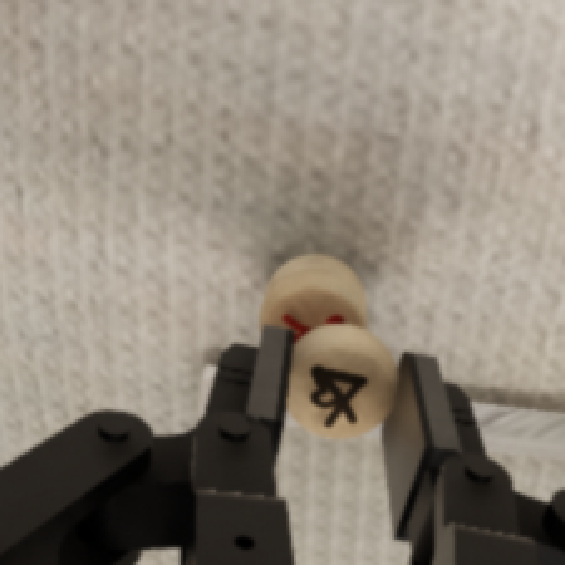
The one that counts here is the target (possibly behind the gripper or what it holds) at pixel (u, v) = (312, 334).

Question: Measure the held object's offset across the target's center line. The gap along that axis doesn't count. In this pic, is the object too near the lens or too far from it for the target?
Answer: Too far

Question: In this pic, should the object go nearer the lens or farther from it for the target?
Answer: Nearer

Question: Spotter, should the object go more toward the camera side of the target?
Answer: Yes

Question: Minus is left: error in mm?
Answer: 6 mm

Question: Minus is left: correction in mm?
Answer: -6 mm
